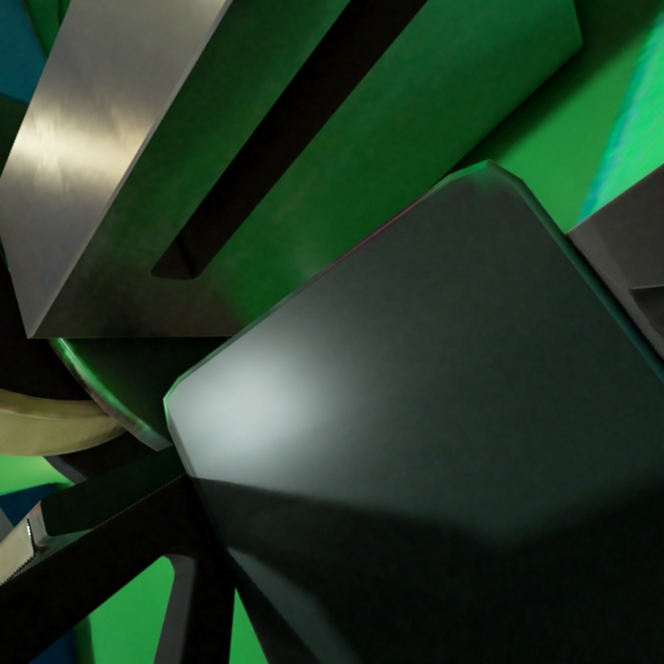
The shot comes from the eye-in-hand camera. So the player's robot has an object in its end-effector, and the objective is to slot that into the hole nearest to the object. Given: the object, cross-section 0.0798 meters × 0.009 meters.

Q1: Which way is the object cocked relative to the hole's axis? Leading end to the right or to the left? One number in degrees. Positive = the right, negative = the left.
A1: -1
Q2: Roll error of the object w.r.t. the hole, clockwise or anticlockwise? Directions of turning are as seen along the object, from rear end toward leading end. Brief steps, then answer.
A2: Across its leading end, its midline runs from (176, 384) to (475, 162)
Matched to the hole, that would run from (201, 381) to (465, 145)
So it's rolled about 12° clockwise
So: clockwise
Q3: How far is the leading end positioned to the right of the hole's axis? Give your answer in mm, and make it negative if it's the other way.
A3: -7.8
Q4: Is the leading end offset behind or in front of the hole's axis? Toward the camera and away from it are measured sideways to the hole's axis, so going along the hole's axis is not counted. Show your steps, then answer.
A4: Leading end at (304, 289), hole at (272, 151)
Gap along the axis ≈ 29.0 mm
Pushed straight in, it lands at (244, 179)
Its miss has a component of 10.9 px away from the viewer
Scale that way ≈ 3.49 px/mm
Offset = 10.9 / 3.49 = 3.1 mm
So: behind
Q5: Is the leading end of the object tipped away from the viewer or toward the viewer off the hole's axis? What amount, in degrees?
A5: toward, 5°
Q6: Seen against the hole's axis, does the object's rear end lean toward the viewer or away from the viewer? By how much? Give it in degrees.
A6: away, 5°
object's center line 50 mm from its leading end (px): (447, 546)
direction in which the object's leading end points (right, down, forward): [-0.47, -0.85, 0.25]
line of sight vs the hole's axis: 48°
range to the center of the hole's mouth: 9.6 cm
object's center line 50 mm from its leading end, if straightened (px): (446, 554)
